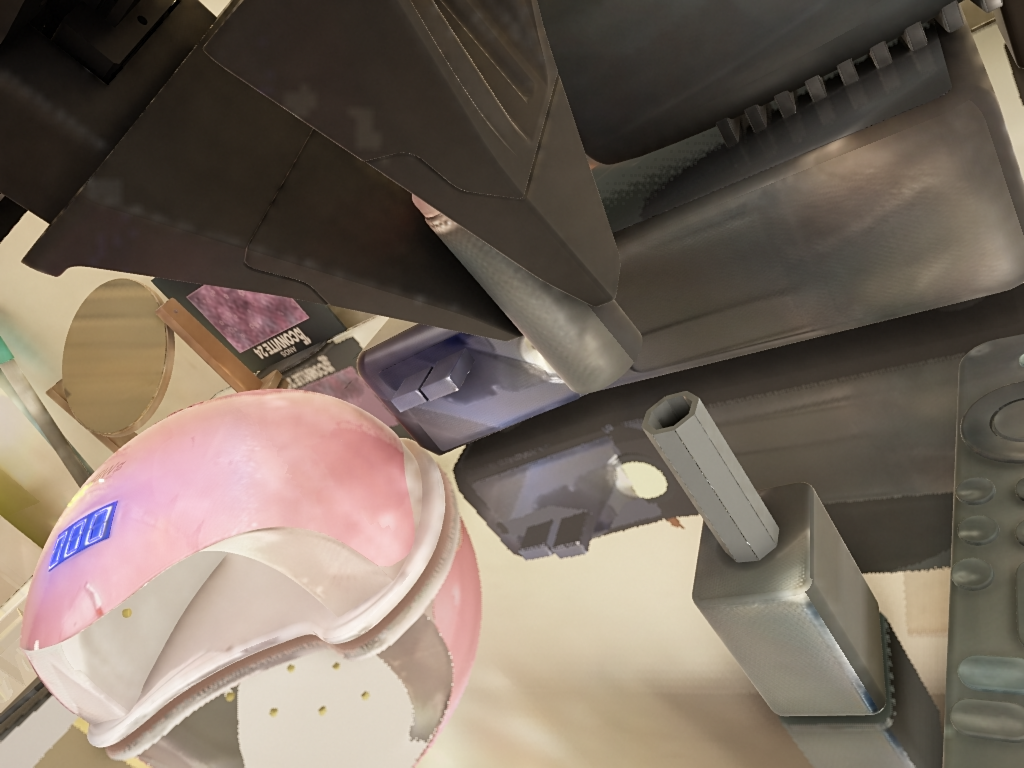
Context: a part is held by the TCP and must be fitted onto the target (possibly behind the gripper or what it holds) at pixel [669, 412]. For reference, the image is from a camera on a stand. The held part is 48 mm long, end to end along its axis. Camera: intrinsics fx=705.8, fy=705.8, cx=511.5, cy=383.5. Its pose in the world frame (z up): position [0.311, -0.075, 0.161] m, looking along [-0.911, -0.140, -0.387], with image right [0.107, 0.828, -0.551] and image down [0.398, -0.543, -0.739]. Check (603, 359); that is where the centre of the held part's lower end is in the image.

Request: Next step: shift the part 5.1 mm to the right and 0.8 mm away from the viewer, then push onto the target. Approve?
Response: Not yet. Swing the part's tail end 5° to the right and 6° away from the viewer, pivoting on its leading end. Then make that move, and slide it straight on.
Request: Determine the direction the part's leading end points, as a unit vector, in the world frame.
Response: [-0.10, 0.09, -0.99]
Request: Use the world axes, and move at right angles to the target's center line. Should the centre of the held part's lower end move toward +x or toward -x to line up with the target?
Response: -x
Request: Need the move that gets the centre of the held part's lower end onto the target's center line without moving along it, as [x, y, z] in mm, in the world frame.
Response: [-0.8, 5.1, 0.0]
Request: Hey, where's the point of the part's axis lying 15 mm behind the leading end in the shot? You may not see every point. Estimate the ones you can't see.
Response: (558, 305)
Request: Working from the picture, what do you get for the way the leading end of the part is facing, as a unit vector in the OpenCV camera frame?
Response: [0.61, 0.65, 0.46]
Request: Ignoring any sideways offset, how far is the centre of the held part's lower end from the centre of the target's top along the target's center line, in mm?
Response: 18.4 mm
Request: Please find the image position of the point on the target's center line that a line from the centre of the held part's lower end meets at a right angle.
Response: (625, 343)
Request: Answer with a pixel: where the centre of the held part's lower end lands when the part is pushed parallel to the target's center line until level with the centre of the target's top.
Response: (649, 427)
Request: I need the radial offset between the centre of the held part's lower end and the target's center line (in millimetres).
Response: 5.2
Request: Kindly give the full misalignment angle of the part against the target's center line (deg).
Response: 8
